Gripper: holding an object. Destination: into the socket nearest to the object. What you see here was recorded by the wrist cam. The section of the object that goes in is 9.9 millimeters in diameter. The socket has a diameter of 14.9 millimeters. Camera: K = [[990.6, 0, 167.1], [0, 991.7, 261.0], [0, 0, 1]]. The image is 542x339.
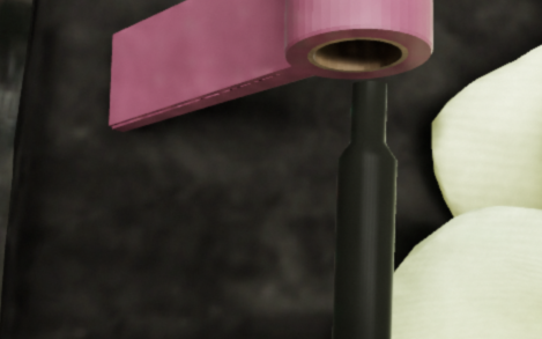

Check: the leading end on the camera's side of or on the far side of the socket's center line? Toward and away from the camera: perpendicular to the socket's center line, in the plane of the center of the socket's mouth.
Far side
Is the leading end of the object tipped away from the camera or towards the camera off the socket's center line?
Towards
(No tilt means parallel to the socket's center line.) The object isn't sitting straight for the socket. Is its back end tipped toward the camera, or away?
Away
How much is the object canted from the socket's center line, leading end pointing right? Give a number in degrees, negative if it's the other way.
1
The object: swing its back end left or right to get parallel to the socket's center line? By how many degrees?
Right, 1°
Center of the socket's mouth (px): [357, 55]
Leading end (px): [369, 84]
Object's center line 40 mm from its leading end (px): [361, 317]
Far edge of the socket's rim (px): [357, 70]
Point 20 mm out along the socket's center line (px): [356, 170]
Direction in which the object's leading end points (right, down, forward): [0.03, -1.00, 0.00]
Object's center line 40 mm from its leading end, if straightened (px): [368, 317]
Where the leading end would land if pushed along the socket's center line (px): [369, 58]
